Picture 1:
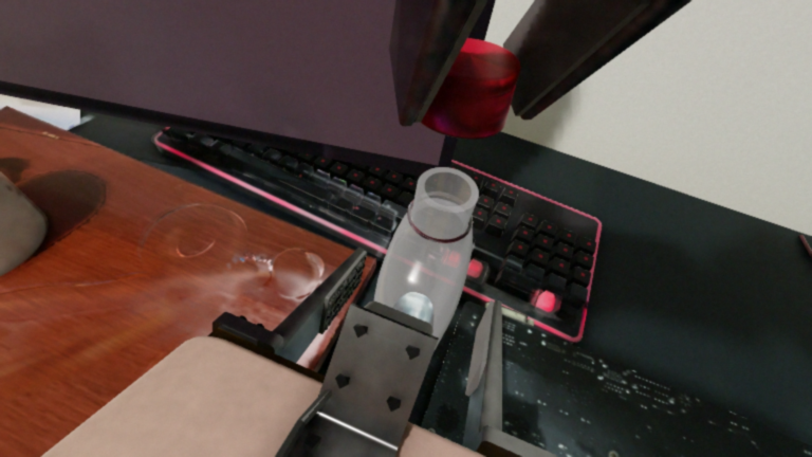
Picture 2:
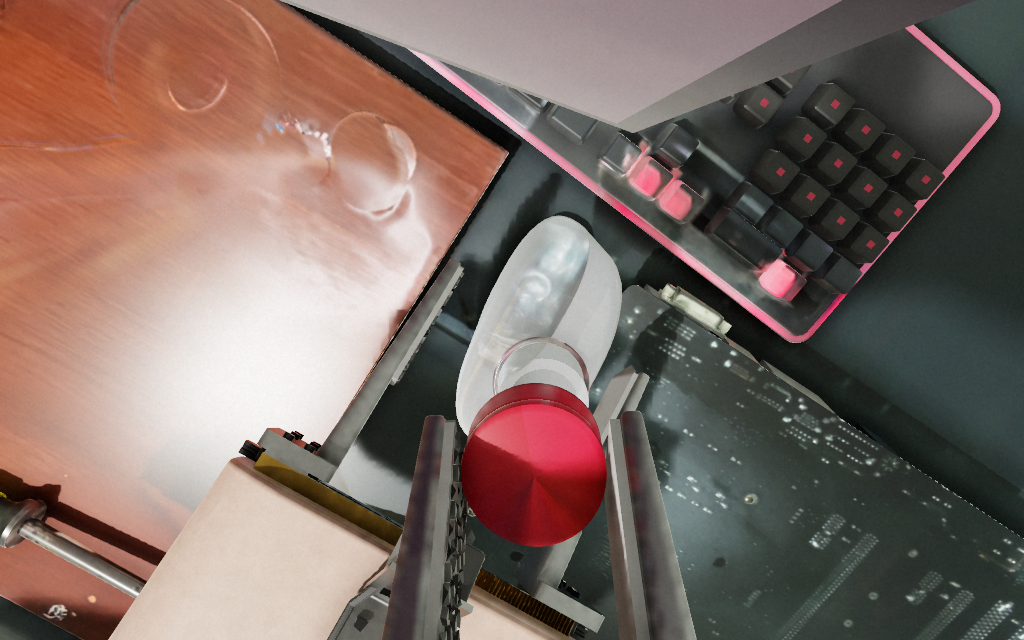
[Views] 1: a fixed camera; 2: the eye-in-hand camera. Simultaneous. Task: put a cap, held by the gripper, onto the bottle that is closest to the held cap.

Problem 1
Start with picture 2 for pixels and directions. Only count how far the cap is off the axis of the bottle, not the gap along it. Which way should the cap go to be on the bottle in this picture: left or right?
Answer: right

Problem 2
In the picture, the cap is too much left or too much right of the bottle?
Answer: Too much left

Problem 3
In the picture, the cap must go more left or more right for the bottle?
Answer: More right

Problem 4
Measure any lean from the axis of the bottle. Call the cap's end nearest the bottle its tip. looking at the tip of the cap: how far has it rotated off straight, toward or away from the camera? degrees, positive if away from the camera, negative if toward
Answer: +5°

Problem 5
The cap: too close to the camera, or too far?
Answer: Too close

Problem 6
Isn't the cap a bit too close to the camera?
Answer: Yes

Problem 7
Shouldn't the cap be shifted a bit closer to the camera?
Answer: No
